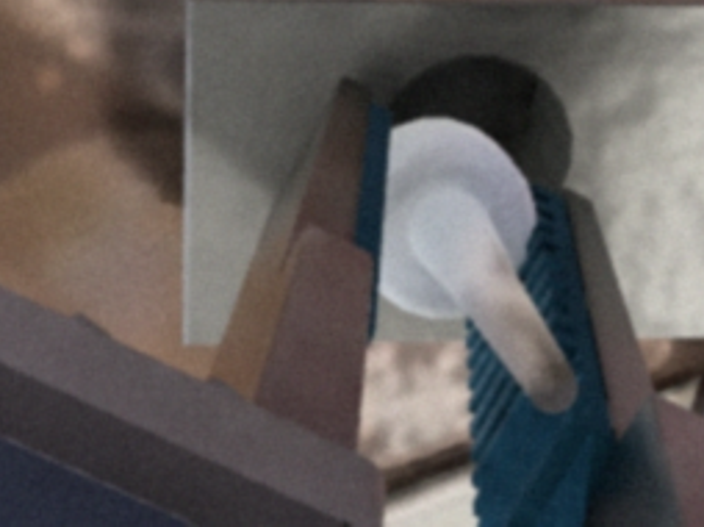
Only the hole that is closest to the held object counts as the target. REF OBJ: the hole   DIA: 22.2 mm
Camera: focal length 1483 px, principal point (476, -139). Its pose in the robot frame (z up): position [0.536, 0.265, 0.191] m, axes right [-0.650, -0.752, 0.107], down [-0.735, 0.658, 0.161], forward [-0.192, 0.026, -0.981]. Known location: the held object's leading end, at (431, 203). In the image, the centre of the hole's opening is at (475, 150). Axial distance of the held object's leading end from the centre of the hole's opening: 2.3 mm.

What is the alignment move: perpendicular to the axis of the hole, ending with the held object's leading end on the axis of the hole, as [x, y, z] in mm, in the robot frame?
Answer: [0.6, -7.3, 0.0]

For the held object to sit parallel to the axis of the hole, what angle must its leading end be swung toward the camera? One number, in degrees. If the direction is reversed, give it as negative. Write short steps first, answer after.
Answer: Leading end at (431, 203)
50 mm back along its center line: (503, 312)
If it were straight, that would be at (480, 449)
The difference has a component of 118.4 px toward the camera
At about 11.69 px/mm, that's 118.4 / 11.69 = 10.1 mm
Its rear end leans asin(10.1 / 50) = 12° that way, so its leading end points away from the camera
=> +12

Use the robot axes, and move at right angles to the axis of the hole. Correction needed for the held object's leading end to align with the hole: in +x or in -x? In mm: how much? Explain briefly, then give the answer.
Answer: Move right ≈ 6.2 mm, along [-0.47, -0.89, 0.00]
Move away from the camera ≈ -3.9 mm, along [-0.89, 0.47, 0.00]
x: 6.2 × -0.47 + -3.9 × -0.89 = 0.6 mm
=> +x, 0.6 mm

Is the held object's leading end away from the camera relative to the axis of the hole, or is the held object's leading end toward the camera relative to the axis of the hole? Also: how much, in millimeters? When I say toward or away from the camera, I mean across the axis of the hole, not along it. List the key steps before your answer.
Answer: Leading end at (431, 203), hole at (475, 150)
Gap along the axis ≈ 2.3 mm
Pushed straight in, it lands at (430, 196)
Its miss has a component of 33.0 px away from the camera
Scale that way ≈ 8.35 px/mm
Offset = 33.0 / 8.35 = 4.0 mm
=> away, 4.0 mm

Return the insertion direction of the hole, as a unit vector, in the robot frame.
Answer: [0.00, 0.00, -1.00]

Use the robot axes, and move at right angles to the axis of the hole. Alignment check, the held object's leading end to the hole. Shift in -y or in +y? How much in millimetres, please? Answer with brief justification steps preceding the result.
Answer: Move right ≈ 6.2 mm, along [-0.47, -0.89, 0.00]
Move away from the camera ≈ -3.9 mm, along [-0.89, 0.47, 0.00]
y: 6.2 × -0.89 + -3.9 × 0.47 = -7.4 mm
=> -y, 7.4 mm

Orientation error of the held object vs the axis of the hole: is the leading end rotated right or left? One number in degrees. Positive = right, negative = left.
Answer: -5

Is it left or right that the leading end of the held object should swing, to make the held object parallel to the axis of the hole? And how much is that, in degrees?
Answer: right, 5°
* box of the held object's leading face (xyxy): [345, 117, 516, 291]
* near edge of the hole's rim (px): (452, 57)
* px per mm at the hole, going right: 8.8
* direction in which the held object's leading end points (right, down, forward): [-0.14, 0.06, 0.99]
